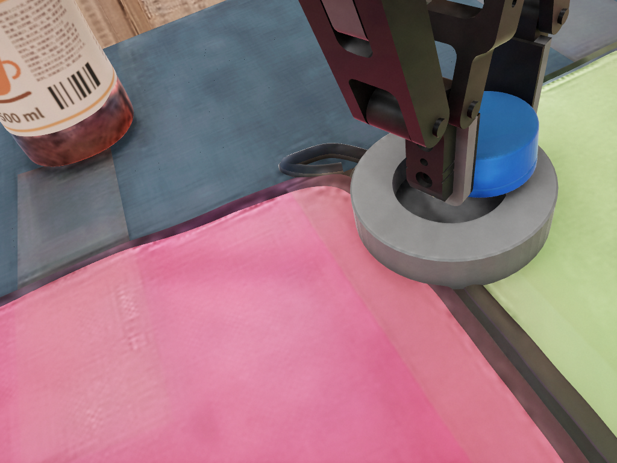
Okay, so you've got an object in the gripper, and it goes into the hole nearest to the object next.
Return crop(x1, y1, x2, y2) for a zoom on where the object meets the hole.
crop(267, 0, 617, 350)
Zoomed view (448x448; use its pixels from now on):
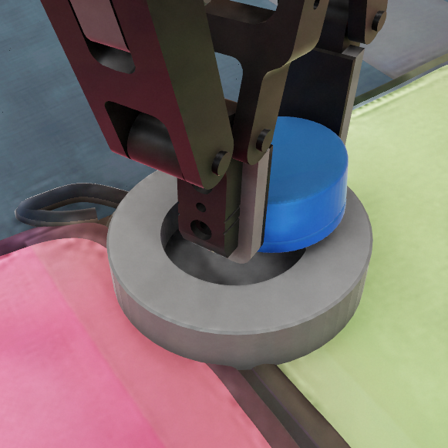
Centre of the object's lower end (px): (271, 207)
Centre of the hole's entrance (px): (233, 230)
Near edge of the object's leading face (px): (271, 255)
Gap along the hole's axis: 2.8 mm
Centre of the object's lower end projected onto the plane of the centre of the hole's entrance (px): (271, 214)
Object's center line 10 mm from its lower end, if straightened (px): (273, 181)
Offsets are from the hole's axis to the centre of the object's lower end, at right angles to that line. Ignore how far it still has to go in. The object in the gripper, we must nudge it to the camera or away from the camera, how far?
To the camera, 6.9 mm.
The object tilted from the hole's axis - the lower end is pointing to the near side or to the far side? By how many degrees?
Near side, 2°
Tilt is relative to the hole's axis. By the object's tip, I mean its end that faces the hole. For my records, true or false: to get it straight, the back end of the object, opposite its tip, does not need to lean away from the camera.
True
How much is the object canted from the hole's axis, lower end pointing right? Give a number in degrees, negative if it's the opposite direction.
+2
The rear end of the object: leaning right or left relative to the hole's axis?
Left
